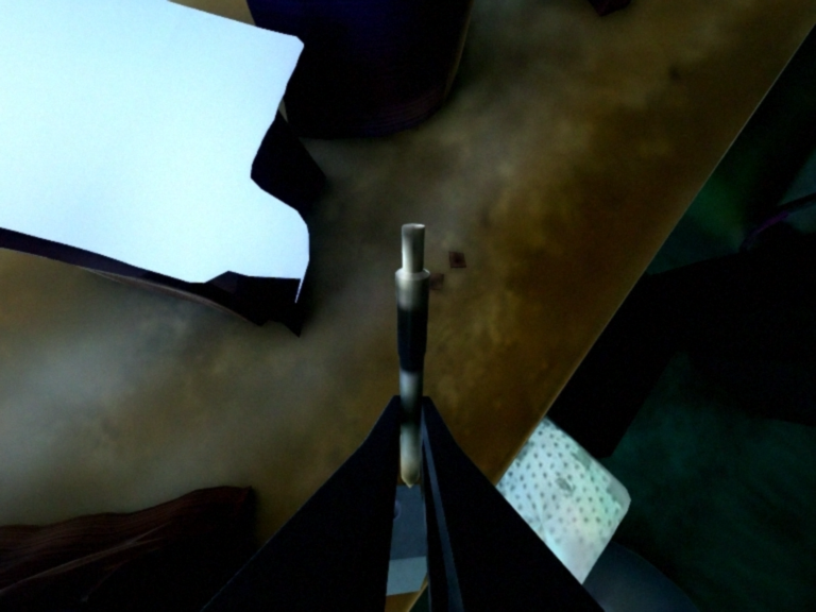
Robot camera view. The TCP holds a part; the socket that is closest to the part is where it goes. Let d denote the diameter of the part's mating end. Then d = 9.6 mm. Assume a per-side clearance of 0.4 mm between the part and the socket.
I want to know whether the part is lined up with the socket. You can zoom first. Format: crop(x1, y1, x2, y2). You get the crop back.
crop(350, 450, 460, 560)
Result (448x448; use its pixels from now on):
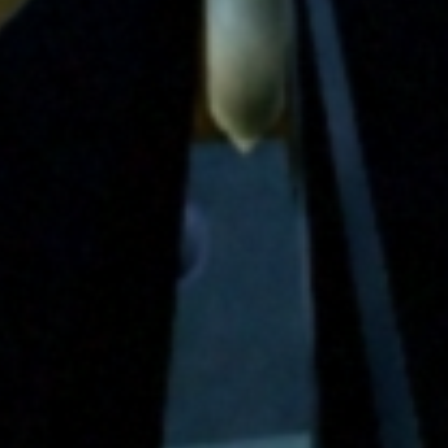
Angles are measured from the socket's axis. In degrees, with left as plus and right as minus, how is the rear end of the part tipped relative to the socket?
+7°
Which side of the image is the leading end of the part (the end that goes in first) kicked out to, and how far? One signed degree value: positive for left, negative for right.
-7°
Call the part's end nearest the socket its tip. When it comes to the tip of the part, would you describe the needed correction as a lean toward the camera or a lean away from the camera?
Toward
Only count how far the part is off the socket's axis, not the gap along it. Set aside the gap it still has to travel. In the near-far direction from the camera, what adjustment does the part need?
Move it nearer the camera.
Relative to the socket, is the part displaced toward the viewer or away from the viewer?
Away from the viewer
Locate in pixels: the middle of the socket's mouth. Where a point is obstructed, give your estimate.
(164, 238)
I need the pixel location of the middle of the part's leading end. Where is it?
(245, 148)
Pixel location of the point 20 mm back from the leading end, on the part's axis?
(246, 68)
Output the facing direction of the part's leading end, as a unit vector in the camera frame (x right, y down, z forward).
[0.00, 0.86, 0.51]
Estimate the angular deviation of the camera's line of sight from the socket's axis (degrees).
27 deg
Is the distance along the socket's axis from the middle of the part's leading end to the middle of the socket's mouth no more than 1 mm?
No
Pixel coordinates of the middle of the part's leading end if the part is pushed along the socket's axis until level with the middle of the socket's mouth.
(228, 215)
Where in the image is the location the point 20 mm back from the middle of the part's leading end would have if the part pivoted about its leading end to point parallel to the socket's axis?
(269, 50)
